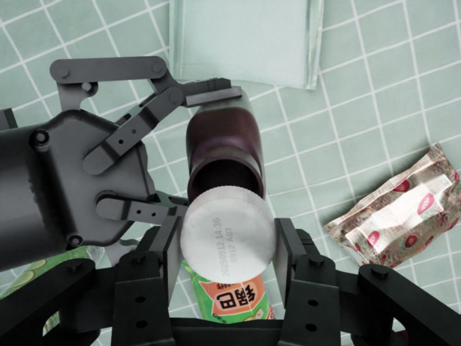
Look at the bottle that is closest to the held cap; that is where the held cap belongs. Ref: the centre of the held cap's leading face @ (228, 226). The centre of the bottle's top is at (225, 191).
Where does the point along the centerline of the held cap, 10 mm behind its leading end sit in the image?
(228, 238)
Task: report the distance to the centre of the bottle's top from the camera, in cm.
15.6 cm
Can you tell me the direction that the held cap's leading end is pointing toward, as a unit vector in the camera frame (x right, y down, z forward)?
[0.01, -0.35, 0.94]
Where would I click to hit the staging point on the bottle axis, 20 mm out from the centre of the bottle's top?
(224, 210)
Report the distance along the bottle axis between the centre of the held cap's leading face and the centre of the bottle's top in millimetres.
3 mm
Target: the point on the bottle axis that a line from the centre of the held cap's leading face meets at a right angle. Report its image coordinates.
(225, 194)
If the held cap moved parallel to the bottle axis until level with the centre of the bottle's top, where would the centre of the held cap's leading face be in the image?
(229, 223)
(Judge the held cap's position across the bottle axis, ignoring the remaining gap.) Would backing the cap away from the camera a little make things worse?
Yes
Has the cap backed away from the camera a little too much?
Yes
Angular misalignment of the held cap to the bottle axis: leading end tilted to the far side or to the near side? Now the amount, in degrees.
2° to the near side
